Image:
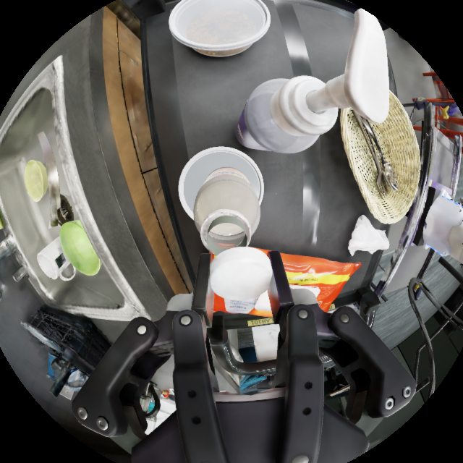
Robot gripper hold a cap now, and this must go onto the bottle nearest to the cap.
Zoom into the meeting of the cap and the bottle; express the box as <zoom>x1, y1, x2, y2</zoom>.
<zoom>150, 160, 300, 310</zoom>
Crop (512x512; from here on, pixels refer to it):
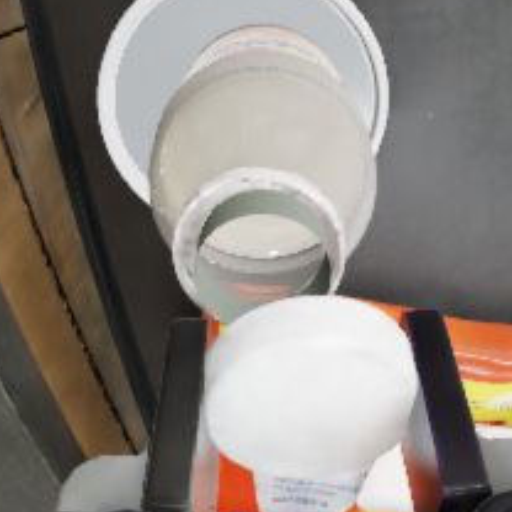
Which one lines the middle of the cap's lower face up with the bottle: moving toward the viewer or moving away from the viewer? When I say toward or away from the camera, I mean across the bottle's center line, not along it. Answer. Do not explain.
toward
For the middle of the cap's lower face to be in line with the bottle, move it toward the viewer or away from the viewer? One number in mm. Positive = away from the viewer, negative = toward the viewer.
-6.5
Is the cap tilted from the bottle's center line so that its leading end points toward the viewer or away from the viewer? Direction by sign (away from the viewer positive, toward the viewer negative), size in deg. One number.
-8
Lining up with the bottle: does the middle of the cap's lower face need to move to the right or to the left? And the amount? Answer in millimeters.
left, 8.2 mm
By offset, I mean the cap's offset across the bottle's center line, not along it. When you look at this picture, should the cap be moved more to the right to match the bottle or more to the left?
left
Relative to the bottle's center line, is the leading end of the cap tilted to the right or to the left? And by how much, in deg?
left, 2°
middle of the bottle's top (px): [258, 259]
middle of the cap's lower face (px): [309, 376]
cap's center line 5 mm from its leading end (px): [312, 399]
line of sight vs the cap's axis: 49°
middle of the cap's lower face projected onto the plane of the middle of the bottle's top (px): [300, 285]
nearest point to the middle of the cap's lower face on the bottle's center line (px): [257, 347]
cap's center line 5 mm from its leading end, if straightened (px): [311, 396]
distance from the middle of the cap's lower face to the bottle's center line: 10.4 mm
